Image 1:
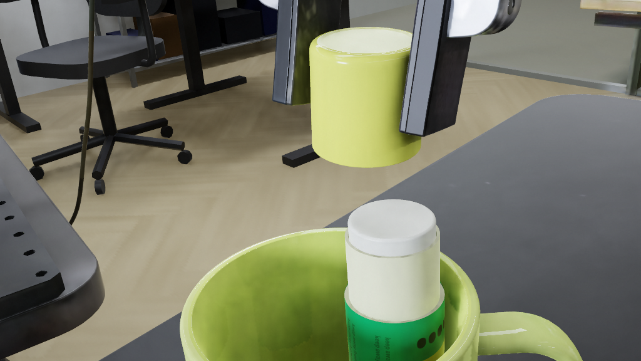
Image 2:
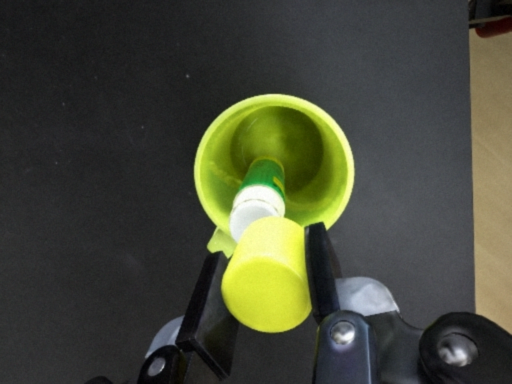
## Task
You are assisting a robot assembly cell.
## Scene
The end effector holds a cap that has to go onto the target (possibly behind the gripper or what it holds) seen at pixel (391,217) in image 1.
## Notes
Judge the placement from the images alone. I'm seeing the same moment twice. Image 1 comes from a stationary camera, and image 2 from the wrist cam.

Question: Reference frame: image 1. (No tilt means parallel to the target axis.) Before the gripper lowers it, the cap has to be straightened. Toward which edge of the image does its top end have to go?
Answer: Left
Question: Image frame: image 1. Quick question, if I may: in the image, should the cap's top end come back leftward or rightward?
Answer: It should come back 3° leftward.
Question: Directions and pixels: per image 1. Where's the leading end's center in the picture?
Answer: [366, 143]
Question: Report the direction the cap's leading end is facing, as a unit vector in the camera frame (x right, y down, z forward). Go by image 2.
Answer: [0.17, -0.31, 0.93]
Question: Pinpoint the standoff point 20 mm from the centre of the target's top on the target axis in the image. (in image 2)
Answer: [249, 249]
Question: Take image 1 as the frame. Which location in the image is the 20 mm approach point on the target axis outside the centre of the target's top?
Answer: [389, 151]
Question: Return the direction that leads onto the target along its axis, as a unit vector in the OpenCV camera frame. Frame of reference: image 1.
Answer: [0.07, 0.91, 0.41]
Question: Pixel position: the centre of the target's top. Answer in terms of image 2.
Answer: [254, 228]
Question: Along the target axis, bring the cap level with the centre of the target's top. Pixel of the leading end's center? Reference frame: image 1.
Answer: [369, 204]
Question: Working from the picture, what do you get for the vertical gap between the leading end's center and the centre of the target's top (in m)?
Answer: 0.019
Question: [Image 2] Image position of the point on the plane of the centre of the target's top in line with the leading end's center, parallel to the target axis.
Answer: [276, 229]
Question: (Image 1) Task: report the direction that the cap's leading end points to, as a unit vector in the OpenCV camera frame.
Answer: [0.03, 0.88, 0.47]
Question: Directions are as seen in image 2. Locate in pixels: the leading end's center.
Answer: [275, 250]
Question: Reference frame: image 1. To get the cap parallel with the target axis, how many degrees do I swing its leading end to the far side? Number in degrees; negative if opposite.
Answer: -4
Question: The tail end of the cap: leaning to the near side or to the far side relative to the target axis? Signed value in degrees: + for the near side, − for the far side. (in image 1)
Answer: 4
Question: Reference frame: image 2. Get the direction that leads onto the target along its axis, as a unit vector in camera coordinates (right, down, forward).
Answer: [0.09, -0.31, 0.95]
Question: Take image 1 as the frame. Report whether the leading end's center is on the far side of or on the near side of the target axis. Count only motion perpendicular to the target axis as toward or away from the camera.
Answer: far side
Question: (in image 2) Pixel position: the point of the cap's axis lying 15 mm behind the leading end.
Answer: [271, 270]
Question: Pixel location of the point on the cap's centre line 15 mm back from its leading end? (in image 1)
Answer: [366, 93]
